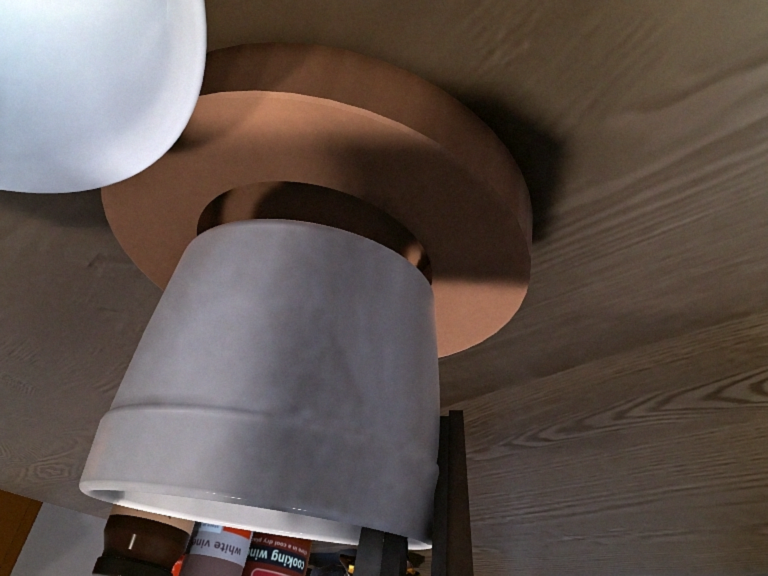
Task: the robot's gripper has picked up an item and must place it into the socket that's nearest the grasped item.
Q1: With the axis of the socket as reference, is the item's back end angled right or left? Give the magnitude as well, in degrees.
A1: Right, 4°
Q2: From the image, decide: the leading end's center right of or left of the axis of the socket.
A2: Right
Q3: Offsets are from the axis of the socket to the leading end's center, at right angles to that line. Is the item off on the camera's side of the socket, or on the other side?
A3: the camera's side
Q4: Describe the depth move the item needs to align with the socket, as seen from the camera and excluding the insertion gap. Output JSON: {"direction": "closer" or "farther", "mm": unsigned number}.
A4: {"direction": "farther", "mm": 19}
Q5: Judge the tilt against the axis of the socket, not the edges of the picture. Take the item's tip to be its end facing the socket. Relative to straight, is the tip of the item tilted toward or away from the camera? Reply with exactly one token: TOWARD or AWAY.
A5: TOWARD
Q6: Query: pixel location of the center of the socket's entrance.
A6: [314, 264]
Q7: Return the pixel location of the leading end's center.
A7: [311, 280]
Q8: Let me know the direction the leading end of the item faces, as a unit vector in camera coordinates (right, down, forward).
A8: [0.13, -0.90, 0.42]
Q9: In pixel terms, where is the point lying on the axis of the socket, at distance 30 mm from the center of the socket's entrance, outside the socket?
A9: [292, 345]
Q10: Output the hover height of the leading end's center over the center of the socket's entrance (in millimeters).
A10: 18 mm
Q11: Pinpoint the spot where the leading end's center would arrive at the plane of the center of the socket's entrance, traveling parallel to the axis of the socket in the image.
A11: [325, 232]
